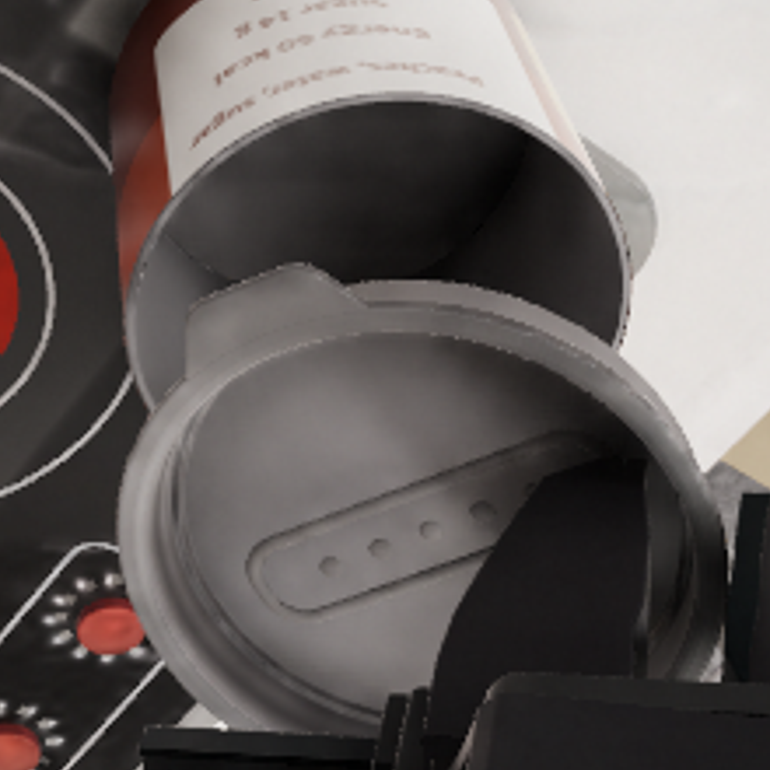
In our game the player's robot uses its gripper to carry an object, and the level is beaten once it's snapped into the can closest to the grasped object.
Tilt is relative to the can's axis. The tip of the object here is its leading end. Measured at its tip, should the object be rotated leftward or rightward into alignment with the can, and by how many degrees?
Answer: Leftward, 16.7°
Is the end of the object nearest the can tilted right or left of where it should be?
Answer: right
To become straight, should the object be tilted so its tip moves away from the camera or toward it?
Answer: It should be tilted so its tip moves toward the camera.
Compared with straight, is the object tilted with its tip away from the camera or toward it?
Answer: It's tilted with its tip away from the camera.
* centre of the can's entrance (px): (385, 322)
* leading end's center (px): (433, 522)
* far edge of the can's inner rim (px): (434, 499)
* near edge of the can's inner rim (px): (327, 109)
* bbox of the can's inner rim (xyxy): [133, 100, 621, 510]
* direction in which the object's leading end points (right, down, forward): [0.09, -0.56, 0.82]
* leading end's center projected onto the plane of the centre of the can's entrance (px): (378, 320)
